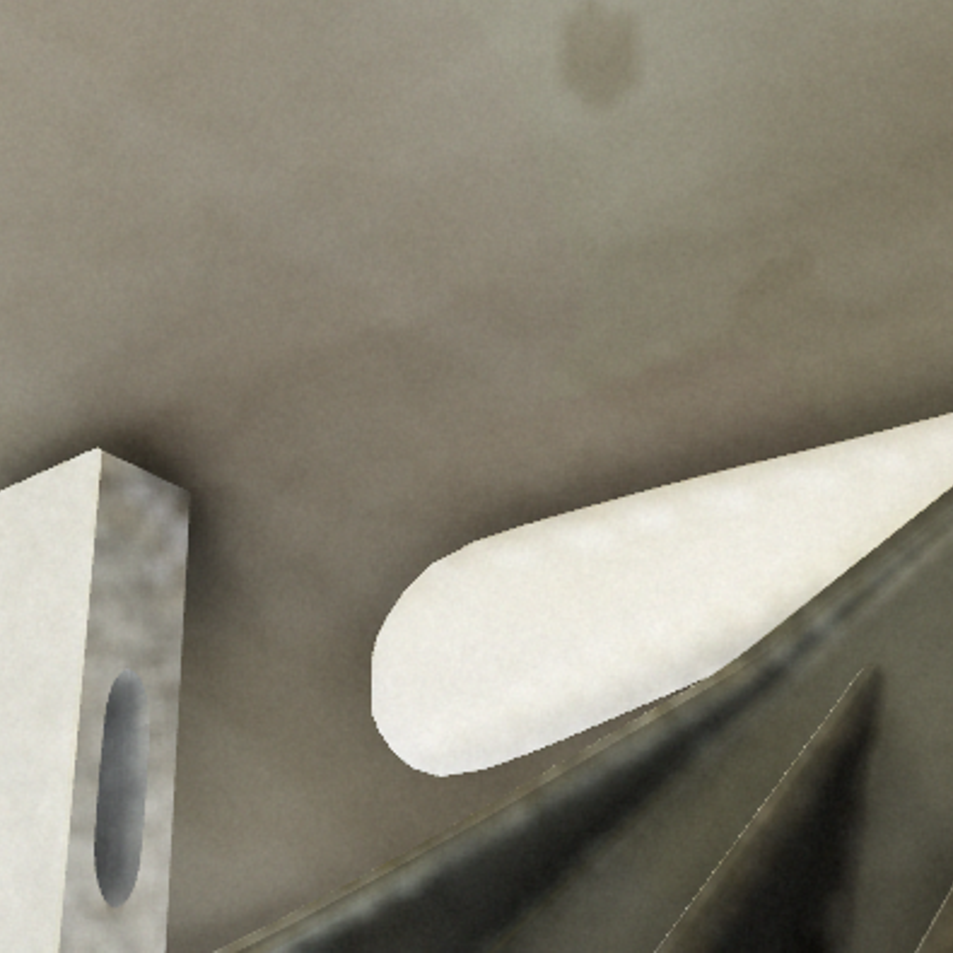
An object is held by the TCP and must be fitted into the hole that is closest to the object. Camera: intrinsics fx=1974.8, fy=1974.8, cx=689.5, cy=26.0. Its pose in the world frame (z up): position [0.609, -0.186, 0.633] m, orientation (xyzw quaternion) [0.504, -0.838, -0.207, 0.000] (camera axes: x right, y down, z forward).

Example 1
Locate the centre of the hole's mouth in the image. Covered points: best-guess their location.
[122, 784]
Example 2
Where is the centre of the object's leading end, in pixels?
[375, 688]
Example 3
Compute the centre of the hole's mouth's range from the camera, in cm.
20.3 cm
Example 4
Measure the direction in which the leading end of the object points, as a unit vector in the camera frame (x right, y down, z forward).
[-0.83, 0.40, 0.38]
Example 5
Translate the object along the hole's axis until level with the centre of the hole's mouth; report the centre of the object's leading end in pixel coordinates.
[197, 753]
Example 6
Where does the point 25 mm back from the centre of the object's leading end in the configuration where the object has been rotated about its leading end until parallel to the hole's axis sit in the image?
[596, 607]
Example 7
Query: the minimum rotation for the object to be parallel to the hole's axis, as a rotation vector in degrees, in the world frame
[2, 0, -1]
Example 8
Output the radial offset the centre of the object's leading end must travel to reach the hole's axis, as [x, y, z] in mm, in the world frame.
[4.9, 0.0, 9.7]
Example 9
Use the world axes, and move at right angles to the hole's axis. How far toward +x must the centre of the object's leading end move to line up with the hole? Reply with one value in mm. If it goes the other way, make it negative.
4.9
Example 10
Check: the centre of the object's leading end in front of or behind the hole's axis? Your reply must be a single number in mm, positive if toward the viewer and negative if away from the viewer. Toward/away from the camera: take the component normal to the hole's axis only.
-10.9
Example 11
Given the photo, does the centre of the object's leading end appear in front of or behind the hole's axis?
behind
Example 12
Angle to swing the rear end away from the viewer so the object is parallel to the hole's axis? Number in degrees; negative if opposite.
2
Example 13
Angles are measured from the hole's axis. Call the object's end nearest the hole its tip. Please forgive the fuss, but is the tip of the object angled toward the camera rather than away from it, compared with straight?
No
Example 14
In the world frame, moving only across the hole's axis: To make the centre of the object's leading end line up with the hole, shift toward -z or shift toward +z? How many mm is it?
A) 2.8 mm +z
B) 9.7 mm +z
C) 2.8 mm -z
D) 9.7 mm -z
B
